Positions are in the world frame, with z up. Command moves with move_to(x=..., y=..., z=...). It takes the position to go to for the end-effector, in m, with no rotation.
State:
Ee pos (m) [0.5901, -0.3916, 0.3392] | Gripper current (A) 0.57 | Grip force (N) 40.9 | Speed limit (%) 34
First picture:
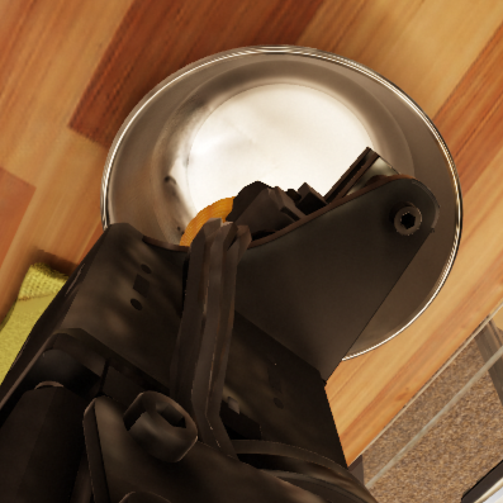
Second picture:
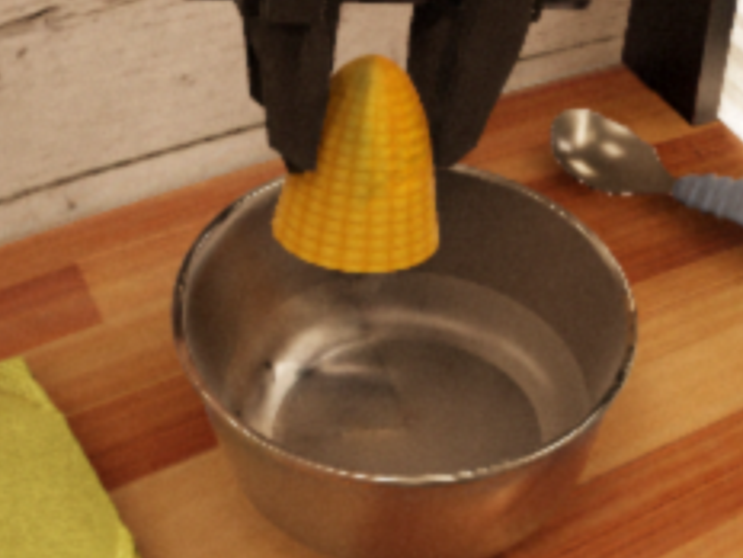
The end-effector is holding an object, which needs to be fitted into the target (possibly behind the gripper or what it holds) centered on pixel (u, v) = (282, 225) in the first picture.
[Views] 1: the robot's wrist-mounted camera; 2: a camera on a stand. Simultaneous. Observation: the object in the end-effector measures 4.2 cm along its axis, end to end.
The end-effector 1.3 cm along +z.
move_to(x=0.5901, y=-0.3916, z=0.3522)
